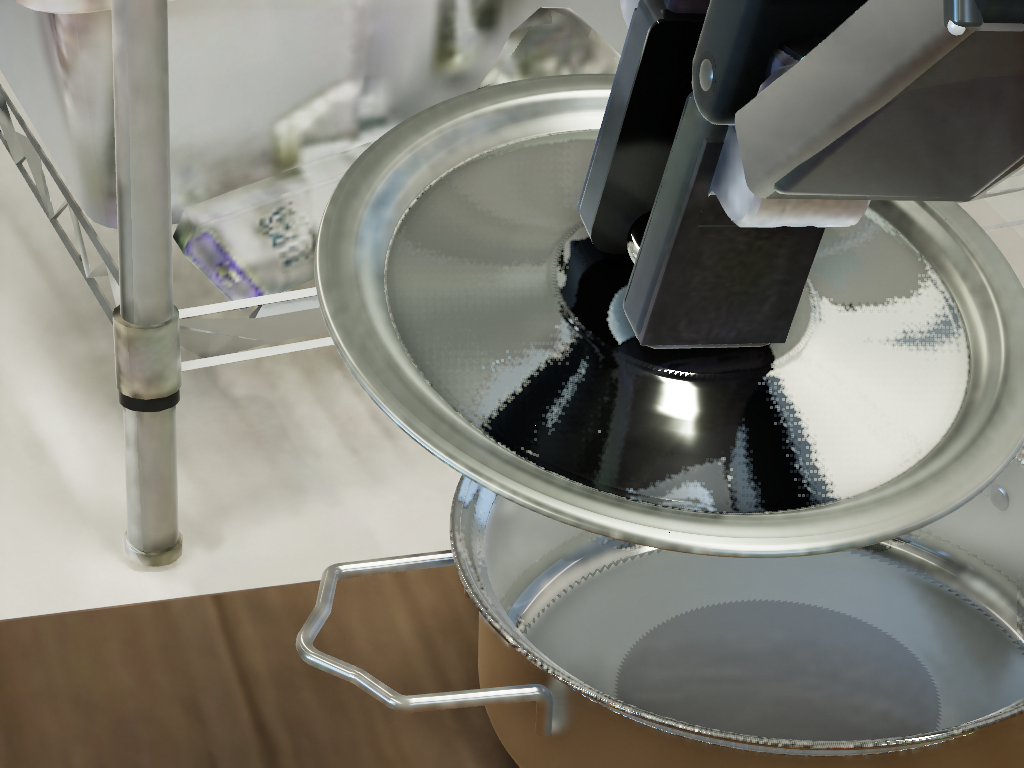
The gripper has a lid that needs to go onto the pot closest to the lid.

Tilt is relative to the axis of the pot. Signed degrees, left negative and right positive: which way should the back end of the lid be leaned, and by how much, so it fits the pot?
-8°
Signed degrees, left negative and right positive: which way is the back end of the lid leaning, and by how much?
+8°
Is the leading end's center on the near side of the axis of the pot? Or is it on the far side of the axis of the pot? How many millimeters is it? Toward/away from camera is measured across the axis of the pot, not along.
near side, 16.5 mm
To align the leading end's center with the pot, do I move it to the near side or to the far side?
far side
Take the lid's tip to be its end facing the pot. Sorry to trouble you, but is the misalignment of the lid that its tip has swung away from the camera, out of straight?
Yes
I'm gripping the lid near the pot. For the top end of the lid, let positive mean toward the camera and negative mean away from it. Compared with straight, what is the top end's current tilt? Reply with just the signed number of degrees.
7
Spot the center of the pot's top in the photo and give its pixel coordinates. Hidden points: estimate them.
(792, 530)
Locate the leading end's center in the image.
(678, 312)
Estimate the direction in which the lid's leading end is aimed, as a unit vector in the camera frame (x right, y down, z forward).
[-0.16, 0.75, 0.64]
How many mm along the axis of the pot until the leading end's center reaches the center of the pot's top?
45.3 mm
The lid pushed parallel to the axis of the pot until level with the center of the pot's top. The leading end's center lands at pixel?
(659, 586)
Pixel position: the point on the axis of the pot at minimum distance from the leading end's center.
(817, 261)
